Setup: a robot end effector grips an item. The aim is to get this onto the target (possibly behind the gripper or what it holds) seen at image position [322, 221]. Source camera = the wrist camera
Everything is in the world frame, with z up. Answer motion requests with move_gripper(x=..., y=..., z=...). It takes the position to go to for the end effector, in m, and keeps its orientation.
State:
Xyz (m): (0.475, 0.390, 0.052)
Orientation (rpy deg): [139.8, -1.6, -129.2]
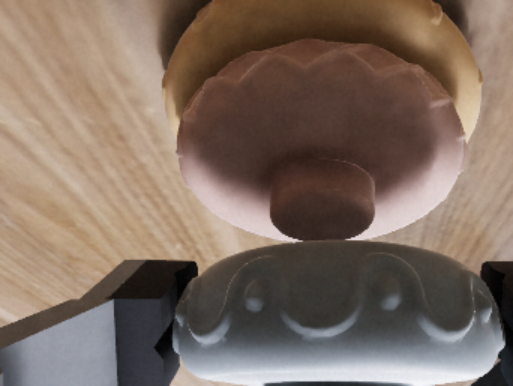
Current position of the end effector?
(0.475, 0.390, 0.052)
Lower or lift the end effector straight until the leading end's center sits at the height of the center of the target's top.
move_gripper(x=0.475, y=0.390, z=0.038)
